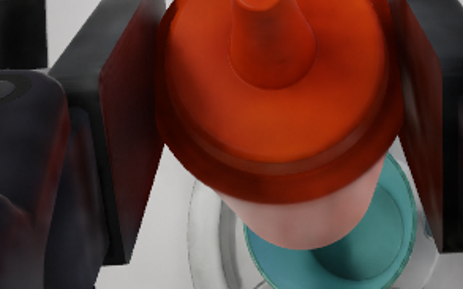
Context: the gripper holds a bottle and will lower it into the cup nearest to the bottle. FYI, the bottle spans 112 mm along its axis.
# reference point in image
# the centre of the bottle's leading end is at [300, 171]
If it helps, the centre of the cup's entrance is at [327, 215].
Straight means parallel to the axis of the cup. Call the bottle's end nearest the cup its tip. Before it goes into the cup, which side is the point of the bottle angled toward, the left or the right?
It's angled toward the left.
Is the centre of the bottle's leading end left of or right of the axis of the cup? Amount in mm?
1 mm left
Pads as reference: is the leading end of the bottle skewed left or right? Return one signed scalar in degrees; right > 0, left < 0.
+1
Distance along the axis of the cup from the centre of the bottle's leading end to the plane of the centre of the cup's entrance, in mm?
Unclear from nearly end-on: probably 22 to 45 mm. A side view would help.
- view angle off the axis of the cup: 9 deg
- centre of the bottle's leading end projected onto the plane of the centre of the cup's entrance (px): [323, 188]
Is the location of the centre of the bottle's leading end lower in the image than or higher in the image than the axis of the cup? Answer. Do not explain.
higher
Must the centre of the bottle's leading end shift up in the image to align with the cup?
no
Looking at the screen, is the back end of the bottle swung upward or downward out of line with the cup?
upward
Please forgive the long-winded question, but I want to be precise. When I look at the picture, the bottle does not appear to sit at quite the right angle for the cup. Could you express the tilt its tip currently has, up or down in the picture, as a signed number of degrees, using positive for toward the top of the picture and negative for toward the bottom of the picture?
-2°
